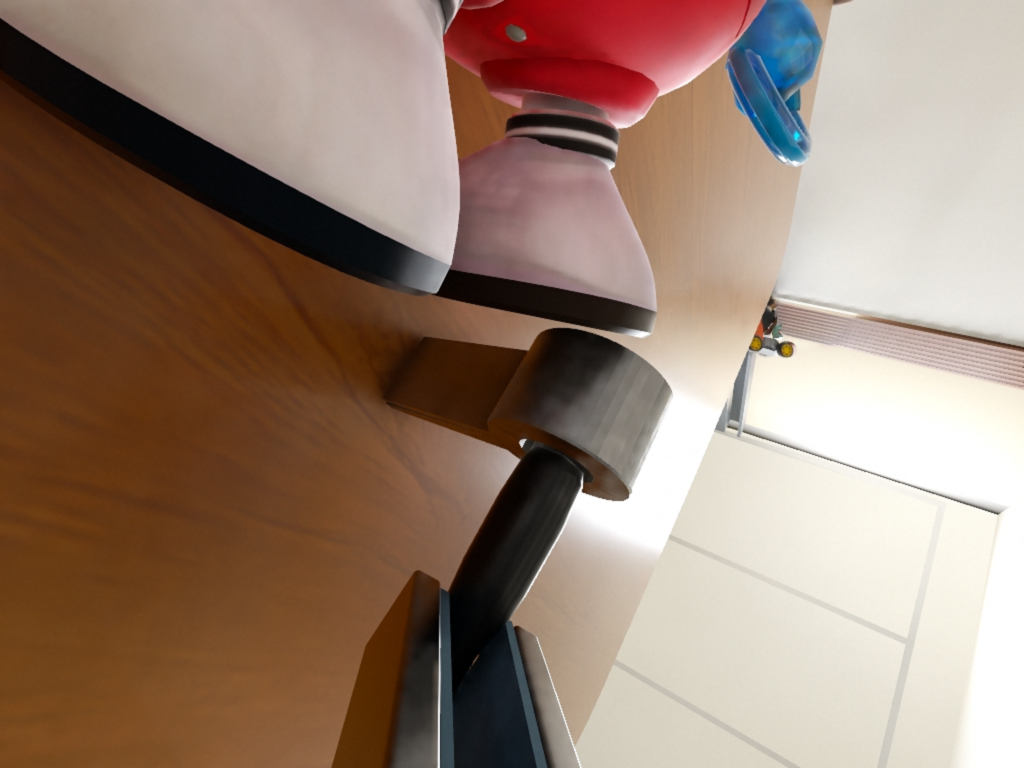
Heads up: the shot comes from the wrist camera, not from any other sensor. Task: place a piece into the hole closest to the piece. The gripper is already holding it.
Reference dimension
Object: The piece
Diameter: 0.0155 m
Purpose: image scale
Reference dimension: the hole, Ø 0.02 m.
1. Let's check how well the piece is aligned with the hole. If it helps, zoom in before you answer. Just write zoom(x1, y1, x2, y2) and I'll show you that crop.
zoom(340, 318, 790, 768)
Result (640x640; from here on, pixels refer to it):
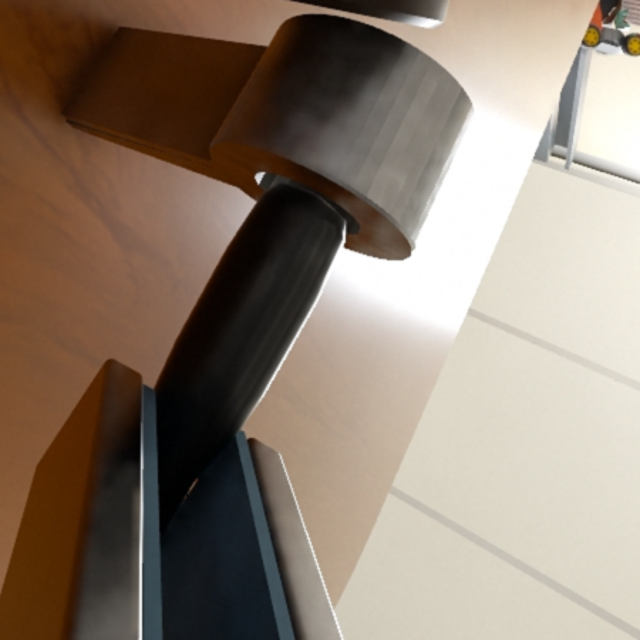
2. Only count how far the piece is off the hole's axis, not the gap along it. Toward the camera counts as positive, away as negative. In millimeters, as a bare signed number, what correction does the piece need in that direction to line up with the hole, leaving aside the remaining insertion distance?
-14
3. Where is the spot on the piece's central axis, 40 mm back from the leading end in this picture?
[181, 434]
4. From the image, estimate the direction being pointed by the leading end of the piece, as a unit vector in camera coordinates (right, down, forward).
[0.50, -0.85, 0.15]
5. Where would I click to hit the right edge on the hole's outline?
[360, 232]
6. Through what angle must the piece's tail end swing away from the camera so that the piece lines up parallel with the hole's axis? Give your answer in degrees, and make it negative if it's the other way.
-11
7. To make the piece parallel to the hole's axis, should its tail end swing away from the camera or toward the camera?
Toward
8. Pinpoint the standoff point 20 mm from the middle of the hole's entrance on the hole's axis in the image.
[251, 310]
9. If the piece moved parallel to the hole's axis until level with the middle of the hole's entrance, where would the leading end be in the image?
[320, 185]
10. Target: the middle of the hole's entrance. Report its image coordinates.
[307, 204]
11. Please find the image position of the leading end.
[315, 194]
